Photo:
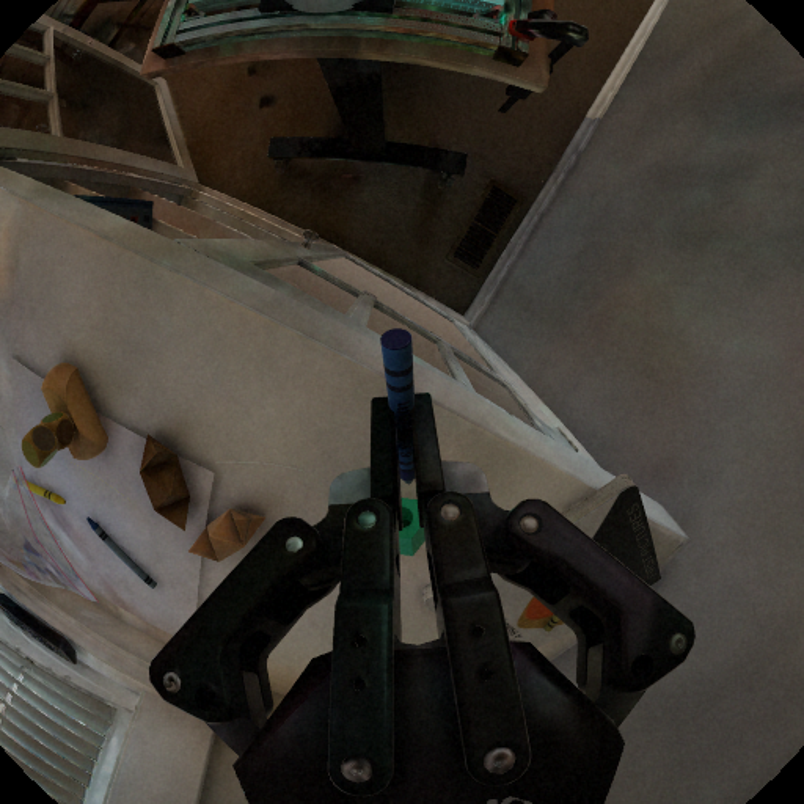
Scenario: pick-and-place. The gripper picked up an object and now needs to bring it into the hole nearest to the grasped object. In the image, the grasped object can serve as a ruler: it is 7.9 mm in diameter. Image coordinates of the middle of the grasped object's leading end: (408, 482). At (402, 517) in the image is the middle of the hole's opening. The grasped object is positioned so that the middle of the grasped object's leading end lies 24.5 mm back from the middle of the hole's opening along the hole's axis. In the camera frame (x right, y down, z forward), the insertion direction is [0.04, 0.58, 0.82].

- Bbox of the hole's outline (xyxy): [391, 507, 413, 527]
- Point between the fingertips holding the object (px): (403, 414)
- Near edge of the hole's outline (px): (403, 527)
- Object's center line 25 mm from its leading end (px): (406, 455)
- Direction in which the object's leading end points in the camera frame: [0.05, 0.60, 0.80]
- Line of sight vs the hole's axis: 17°
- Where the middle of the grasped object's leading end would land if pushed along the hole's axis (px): (409, 500)
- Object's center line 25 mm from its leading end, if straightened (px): (406, 457)
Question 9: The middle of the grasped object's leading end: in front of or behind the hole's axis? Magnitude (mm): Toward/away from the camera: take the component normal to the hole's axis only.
8.4 mm behind
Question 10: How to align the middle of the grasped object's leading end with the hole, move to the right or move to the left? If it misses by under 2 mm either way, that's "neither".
Left
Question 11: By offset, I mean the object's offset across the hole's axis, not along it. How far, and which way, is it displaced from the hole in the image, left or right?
4.8 mm right
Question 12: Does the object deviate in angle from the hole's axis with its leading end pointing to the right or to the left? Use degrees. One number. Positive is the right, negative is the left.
0
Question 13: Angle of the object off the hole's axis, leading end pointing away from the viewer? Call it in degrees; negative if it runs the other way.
-2
